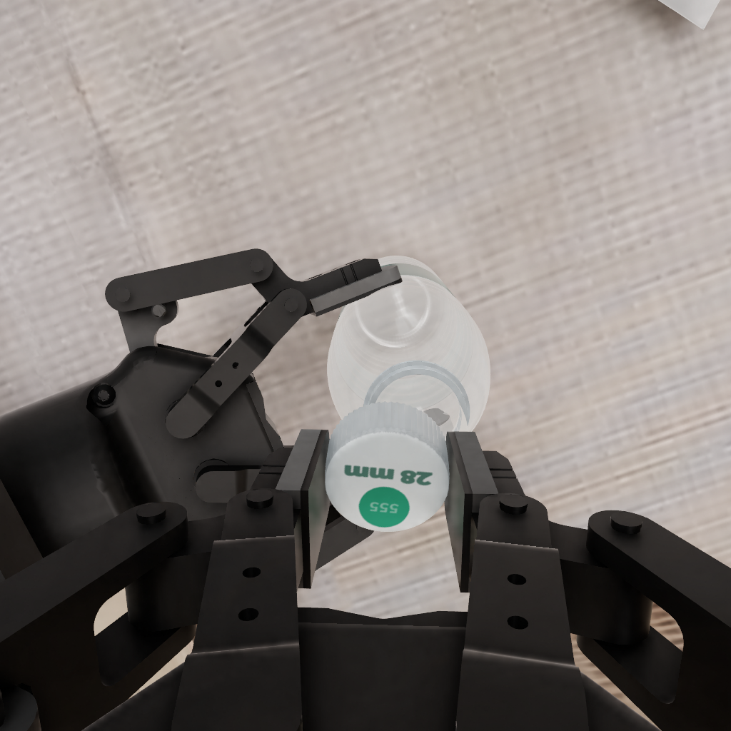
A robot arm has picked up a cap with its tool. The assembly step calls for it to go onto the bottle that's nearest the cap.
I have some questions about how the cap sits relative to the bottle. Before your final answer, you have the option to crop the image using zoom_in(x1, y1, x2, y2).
zoom_in(270, 270, 570, 570)
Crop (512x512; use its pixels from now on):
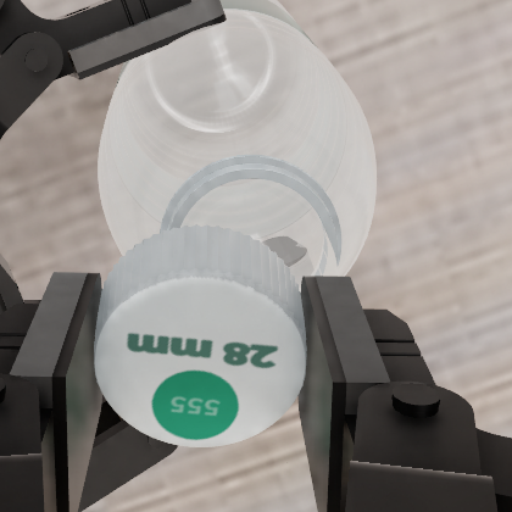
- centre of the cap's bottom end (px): (200, 313)
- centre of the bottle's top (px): (256, 277)
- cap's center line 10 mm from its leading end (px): (200, 352)
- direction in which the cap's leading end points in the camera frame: [0.04, -0.43, 0.90]
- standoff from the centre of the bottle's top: 11 mm
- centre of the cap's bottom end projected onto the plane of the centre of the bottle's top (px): (199, 288)
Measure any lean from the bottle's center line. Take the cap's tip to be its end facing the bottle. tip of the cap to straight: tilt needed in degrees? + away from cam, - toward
+12°
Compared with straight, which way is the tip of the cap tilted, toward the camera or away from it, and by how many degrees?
Toward the camera, 12°
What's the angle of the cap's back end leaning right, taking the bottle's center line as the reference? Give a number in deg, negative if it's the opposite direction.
-3
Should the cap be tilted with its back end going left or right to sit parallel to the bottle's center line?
right
